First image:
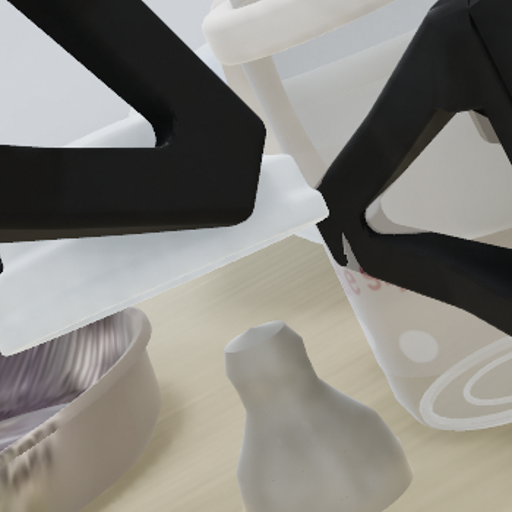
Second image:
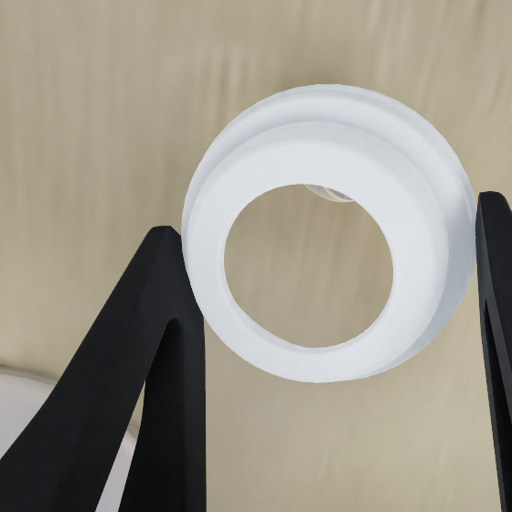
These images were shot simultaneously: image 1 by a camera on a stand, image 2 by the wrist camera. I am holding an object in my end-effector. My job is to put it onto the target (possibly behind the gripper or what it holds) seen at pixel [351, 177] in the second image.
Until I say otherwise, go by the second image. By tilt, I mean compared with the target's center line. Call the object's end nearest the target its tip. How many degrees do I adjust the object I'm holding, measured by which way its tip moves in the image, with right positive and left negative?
-9°
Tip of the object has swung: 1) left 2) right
2
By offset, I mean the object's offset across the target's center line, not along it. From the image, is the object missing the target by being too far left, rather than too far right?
Yes
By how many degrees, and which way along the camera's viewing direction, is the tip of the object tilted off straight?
10° away from the camera
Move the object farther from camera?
No
